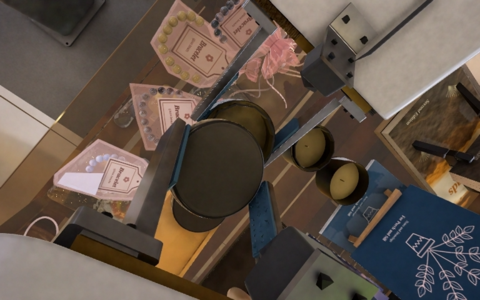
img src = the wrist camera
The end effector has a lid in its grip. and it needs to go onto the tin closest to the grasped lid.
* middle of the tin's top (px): (240, 140)
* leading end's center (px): (216, 167)
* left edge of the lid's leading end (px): (165, 173)
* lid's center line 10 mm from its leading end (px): (221, 170)
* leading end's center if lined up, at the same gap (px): (251, 147)
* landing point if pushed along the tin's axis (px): (210, 158)
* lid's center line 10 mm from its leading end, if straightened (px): (218, 172)
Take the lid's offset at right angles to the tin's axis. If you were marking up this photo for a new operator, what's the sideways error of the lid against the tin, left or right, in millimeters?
Left, 25.3 mm
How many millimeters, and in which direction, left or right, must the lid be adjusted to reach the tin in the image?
25.3 mm, right
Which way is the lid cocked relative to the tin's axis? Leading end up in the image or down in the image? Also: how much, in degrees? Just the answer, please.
down, 5°
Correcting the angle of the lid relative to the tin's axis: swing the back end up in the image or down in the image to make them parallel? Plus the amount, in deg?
down, 5°
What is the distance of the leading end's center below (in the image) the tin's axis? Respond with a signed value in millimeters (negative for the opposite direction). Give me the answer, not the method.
13.1
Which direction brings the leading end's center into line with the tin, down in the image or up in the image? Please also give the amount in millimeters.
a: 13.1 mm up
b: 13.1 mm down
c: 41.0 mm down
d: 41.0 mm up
a
